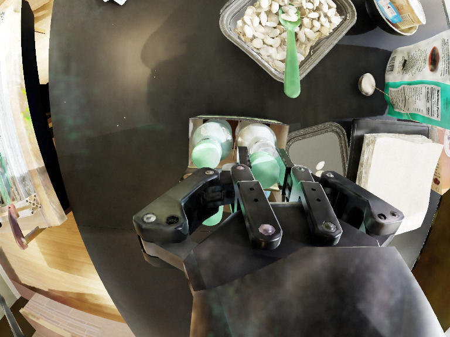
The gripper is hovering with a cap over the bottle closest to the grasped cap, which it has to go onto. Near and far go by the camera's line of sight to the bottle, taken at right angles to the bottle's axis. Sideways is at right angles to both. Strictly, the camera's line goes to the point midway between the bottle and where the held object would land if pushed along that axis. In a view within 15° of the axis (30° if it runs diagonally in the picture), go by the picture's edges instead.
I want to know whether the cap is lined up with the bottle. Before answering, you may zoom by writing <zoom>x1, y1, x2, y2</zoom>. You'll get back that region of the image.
<zoom>220, 120, 320, 220</zoom>
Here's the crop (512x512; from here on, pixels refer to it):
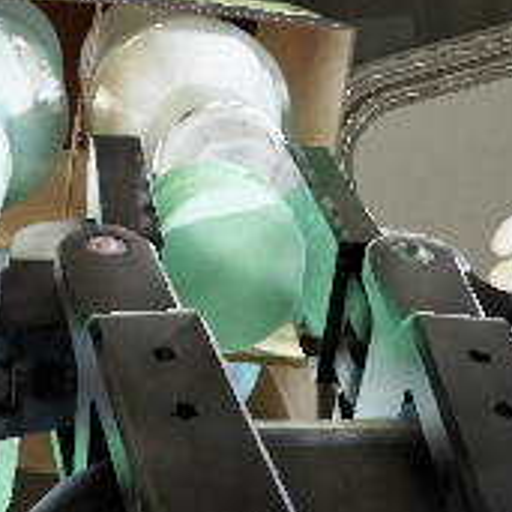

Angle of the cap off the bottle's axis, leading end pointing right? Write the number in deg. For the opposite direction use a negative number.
-2

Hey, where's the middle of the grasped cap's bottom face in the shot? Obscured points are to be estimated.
(205, 237)

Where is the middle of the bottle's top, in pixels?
(238, 195)

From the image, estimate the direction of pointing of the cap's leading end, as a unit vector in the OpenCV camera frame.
[0.00, -0.28, 0.96]

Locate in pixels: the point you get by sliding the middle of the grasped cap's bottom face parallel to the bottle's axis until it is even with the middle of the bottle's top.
(192, 209)
